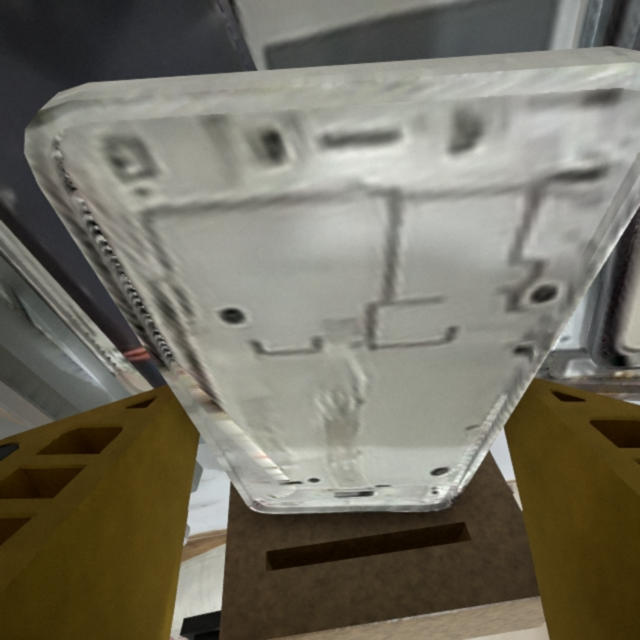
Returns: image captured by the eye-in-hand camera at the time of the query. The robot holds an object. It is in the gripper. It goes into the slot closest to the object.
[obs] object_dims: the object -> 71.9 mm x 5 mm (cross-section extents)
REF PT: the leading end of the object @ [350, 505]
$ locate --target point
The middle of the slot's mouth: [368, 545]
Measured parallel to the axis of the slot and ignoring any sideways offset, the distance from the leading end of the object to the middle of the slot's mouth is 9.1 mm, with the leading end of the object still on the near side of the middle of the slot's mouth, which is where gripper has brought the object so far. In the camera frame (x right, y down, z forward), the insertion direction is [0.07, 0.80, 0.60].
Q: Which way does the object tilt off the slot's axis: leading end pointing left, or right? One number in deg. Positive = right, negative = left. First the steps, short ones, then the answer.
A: Leading end at [350, 505]
50 mm back along its center line: [349, 449]
If it were straight, that would be at [346, 415]
The difference has a component of 2.8 px right
At about 3.54 px/mm, that's 2.8 / 3.54 = 0.8 mm
Its back end leans asin(0.8 / 50) = 1° that way, so its leading end points left
So: -1
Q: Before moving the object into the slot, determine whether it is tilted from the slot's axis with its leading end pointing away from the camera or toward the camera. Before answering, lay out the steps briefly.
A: If it were straight, the object would be seen about 28° from end-on
It's seen about 16° from end-on
Its back end leans 28 - 16 = 12° toward the camera, so its leading end points away from the camera
So: away
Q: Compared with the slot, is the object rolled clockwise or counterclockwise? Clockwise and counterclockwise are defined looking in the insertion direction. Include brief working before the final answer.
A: Across its leading end, its midline runs from [263, 506] to [438, 503]
Matched to the slot, that would run from [263, 518] to [436, 492]
So it's rolled about 7° clockwise
So: clockwise
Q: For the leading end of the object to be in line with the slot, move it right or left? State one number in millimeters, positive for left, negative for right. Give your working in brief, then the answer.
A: Leading end at [350, 505], slot at [368, 545]
Gap along the axis ≈ 9.1 mm
Pushed straight in, it lands at [351, 517]
Its miss has a component of 16.6 px left
Scale that way ≈ 2.72 px/mm
Offset = 16.6 / 2.72 = 6.1 mm
So: -6.1
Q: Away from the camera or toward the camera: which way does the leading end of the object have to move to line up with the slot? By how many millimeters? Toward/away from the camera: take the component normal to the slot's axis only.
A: toward, 10.1 mm
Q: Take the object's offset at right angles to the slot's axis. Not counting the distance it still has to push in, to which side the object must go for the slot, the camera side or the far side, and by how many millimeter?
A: To the camera side, 10.1 mm.
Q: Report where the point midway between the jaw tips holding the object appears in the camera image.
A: [348, 392]
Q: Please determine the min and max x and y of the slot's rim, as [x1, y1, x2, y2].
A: [265, 521, 471, 571]
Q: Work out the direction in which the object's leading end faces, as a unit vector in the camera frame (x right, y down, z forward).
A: [0.06, 0.65, 0.76]
